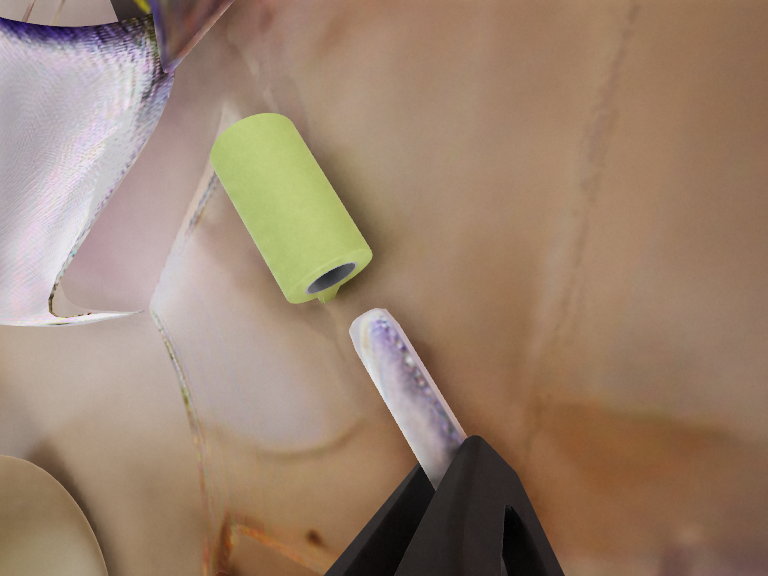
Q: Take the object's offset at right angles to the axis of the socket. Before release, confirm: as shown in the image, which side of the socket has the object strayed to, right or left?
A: Right
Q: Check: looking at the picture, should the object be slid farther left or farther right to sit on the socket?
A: Farther left
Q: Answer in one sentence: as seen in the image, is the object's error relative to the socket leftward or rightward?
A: Its error is rightward.
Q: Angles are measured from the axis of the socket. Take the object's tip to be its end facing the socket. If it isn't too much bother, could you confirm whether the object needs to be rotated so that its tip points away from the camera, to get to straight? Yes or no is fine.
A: No
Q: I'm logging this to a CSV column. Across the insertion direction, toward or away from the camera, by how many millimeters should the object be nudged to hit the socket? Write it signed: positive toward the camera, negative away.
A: -2.9
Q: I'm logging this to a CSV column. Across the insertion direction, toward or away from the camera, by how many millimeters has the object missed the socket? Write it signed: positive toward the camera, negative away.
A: 2.9
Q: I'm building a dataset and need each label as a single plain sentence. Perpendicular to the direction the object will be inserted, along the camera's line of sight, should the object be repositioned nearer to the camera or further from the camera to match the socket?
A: It should be repositioned further from the camera.
